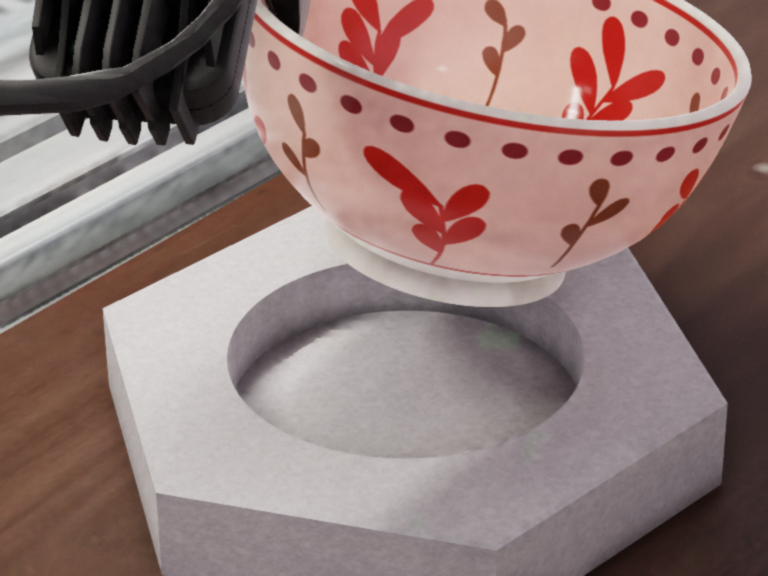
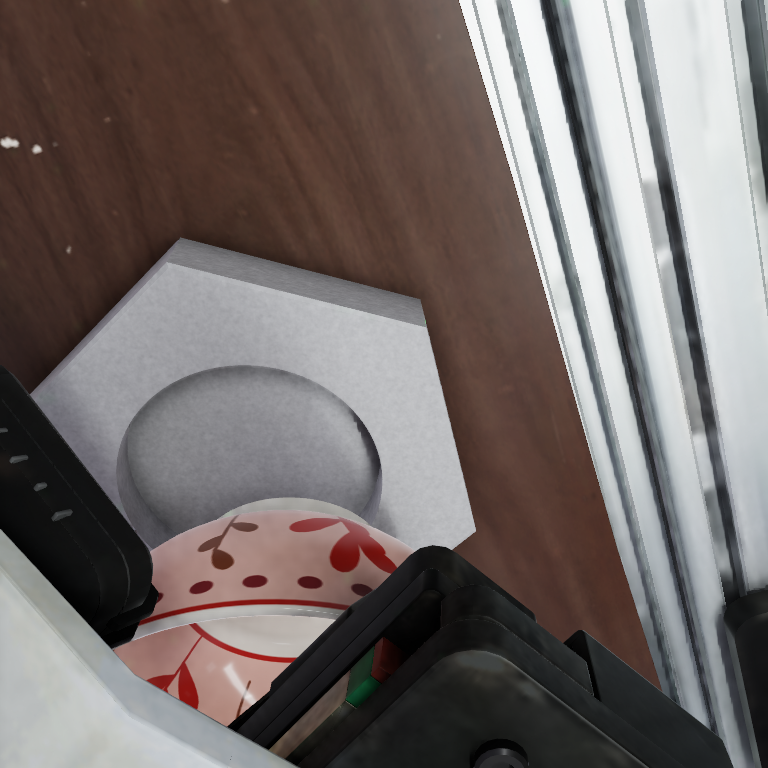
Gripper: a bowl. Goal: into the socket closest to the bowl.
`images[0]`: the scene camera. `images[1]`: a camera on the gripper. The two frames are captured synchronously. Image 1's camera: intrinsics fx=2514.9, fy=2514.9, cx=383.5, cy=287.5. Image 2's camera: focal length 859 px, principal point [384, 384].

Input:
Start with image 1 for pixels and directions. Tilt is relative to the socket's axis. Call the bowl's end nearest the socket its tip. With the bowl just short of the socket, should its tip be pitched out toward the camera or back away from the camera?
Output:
Back away from the camera
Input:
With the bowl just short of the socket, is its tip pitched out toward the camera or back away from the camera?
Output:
Out toward the camera
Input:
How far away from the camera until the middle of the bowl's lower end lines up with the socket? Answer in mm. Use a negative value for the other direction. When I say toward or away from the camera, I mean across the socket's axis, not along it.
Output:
-20
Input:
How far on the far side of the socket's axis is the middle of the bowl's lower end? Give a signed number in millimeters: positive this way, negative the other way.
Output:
20
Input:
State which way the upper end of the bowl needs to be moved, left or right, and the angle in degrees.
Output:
Left, 11 degrees
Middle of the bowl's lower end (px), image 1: [444, 247]
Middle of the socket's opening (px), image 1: [405, 352]
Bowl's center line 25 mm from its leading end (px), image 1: [467, 147]
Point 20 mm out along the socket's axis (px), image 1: [405, 275]
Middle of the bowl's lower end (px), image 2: [292, 561]
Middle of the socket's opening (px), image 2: [250, 484]
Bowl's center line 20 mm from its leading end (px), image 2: [289, 619]
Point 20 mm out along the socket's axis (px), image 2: [243, 523]
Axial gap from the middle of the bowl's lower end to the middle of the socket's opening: 15 mm
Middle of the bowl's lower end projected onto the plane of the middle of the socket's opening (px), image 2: [295, 530]
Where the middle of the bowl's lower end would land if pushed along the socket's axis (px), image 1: [444, 303]
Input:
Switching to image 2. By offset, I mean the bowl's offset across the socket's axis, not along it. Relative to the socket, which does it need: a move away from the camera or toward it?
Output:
toward
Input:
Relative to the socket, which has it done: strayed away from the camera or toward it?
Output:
away
